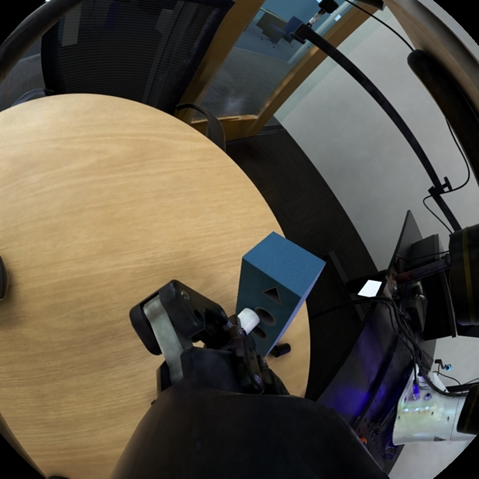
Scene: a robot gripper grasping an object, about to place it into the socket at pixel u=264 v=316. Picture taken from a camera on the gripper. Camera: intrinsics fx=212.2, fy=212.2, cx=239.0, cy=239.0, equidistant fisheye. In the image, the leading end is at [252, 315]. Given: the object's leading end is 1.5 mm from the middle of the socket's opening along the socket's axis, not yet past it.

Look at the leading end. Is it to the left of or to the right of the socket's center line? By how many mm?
Left, 9 mm
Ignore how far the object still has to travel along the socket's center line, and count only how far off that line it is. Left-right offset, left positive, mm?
9 mm
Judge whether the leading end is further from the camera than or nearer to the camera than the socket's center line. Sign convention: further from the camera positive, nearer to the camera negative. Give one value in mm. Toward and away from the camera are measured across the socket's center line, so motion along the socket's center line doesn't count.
12
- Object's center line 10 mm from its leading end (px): [244, 322]
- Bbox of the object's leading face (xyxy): [244, 307, 259, 322]
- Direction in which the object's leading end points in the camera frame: [0.66, -0.49, 0.58]
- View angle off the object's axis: 66°
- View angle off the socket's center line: 63°
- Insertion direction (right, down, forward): [0.65, -0.48, 0.59]
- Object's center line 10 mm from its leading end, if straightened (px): [244, 322]
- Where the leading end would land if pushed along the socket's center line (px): [253, 314]
